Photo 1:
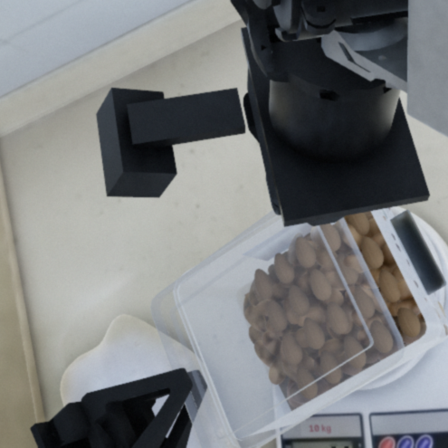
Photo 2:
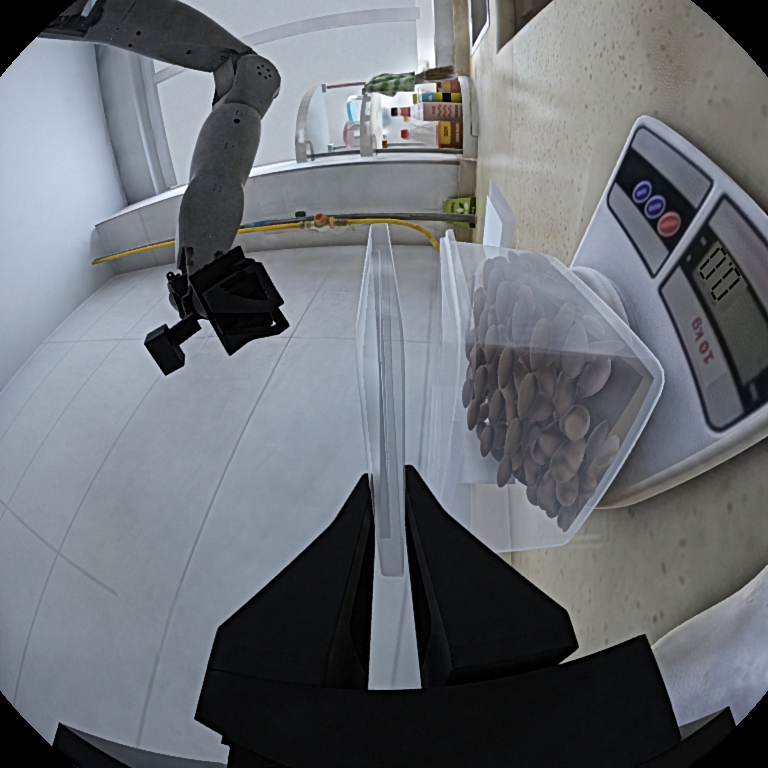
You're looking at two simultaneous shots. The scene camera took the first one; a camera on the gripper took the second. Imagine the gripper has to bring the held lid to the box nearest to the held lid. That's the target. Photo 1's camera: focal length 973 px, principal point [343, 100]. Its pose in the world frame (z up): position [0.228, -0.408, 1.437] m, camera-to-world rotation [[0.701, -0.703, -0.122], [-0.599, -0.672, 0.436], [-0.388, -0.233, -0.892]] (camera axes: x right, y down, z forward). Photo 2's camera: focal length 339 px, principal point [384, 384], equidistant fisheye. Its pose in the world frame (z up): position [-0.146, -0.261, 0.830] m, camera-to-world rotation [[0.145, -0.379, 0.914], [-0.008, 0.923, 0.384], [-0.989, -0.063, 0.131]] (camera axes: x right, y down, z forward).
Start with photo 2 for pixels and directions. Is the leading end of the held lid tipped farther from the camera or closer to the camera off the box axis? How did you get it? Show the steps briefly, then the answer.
If it were straight, the held lid would be seen about 96° from end-on
It's seen about 89° from end-on
Its rear end leans 96 - 89 = 7° closer to the camera, so its leading end points farther from the camera
=> Farther

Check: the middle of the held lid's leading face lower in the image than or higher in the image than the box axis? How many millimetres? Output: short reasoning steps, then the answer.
Leading end at [395, 372], box at [436, 375]
Gap along the axis ≈ 21.1 mm
Pushed straight on, it lands at [437, 375]
Its miss has a component of 0.1 px down in the image
Scale that way ≈ 1.93 px/mm
Offset = 0.1 / 1.93 = 0.1 mm
=> 0.1 mm lower

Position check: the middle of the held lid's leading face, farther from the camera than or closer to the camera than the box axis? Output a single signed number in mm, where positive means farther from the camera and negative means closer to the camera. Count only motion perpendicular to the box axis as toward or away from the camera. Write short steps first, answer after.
Photo 2: leading end at [395, 372], box at [436, 375]
Photo 1: leading end at [272, 325], box at [295, 308]
Let g be the gap along the axis, d the offset away from photo 2's camera, and s the offset downward in photo 2
s ≈ 0.0 mm
In photo 2 it looks 20.8 mm out along the axis: 1.0 g + 0.02 d = 20.8
In photo 1 it looks 12.8 mm across the axis (down is positive): -0.92 d - 0.39 s = 12.8
Solving: g = 21.1 mm, d = -13.9 mm
=> -13.9

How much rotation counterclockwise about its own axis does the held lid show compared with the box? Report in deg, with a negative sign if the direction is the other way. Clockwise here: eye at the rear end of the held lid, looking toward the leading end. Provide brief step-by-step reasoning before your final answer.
Across its leading end, its midline runs from [391, 246] to [397, 457]
Matched to the box, that would run from [391, 246] to [397, 457]
So it's rolled about 0°
=> 0

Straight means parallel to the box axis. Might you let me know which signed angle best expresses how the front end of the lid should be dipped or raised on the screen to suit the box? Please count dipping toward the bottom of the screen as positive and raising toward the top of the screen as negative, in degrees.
+6°

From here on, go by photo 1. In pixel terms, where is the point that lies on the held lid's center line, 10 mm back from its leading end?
[263, 326]

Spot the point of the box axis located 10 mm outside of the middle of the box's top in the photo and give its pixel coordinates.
[289, 307]

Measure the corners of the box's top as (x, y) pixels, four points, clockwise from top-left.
[172, 285], [354, 172], [435, 333], [235, 446]

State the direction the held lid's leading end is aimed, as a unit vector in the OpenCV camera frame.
[0.52, 0.16, 0.84]

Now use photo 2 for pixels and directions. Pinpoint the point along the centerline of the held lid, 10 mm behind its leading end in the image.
[375, 373]

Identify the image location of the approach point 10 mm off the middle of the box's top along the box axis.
[418, 374]

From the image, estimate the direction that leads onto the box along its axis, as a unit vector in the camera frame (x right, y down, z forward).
[0.99, 0.06, -0.13]

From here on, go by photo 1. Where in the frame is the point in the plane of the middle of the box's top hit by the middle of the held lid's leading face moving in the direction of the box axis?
[286, 326]

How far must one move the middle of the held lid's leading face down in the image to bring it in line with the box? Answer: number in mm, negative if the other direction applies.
-12.7

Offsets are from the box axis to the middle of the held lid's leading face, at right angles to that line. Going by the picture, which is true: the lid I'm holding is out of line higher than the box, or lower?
lower

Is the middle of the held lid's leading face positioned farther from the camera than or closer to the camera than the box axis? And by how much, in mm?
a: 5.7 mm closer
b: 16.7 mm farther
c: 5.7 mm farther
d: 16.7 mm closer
c
